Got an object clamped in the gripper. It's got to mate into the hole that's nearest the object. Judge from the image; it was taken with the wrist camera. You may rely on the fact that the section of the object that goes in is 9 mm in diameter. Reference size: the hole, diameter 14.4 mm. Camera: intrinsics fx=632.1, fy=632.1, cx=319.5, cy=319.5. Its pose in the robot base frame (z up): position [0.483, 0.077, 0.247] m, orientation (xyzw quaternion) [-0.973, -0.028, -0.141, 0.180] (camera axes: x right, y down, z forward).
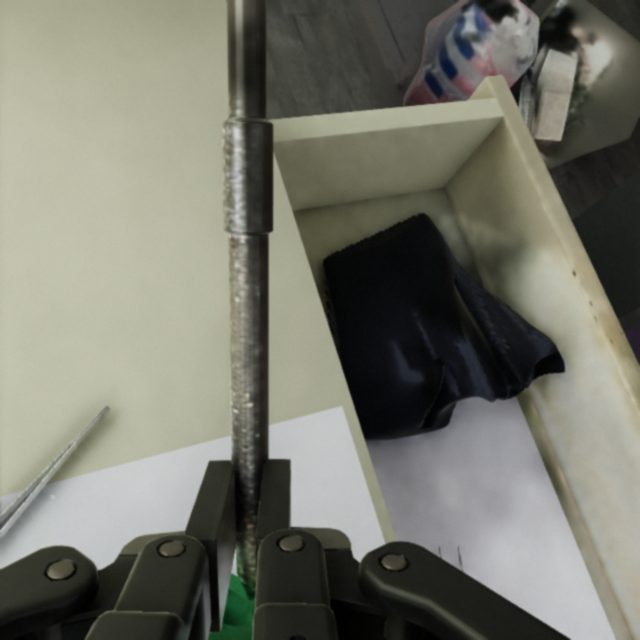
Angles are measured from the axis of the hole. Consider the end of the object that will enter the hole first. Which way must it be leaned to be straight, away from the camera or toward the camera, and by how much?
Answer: Toward the camera, 10°
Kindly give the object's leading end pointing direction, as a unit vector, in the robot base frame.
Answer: [0.14, -0.83, -0.54]
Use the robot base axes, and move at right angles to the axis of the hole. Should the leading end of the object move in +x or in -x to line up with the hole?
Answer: -x
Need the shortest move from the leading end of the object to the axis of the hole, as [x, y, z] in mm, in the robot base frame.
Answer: [-6.8, -0.2, 4.2]
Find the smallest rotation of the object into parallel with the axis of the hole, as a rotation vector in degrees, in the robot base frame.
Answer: [1, 14, -22]
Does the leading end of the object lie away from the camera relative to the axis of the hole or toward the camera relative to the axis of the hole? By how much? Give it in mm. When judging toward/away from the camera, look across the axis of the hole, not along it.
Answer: Away, 6.2 mm
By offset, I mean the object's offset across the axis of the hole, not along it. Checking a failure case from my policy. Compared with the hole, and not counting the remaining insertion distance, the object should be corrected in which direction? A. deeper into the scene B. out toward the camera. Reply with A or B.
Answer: B
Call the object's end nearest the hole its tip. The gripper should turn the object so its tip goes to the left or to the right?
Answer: So the tip goes to the left.
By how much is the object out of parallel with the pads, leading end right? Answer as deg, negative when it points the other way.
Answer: 0
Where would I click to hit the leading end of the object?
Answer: x=251, y=599
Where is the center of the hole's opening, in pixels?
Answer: x=226, y=605
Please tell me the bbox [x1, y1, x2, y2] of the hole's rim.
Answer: [199, 585, 251, 626]
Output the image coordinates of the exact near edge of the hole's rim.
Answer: x=217, y=620
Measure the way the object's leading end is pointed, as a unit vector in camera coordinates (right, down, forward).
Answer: [-0.02, 0.97, 0.22]
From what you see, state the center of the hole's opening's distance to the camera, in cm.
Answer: 17.8 cm
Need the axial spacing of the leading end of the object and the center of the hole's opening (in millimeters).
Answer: 1.1 mm
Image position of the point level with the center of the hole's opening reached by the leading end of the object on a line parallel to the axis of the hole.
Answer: x=249, y=602
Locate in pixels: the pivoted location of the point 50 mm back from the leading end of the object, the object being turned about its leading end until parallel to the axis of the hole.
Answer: x=337, y=435
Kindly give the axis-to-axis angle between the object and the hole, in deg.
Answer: 26 degrees
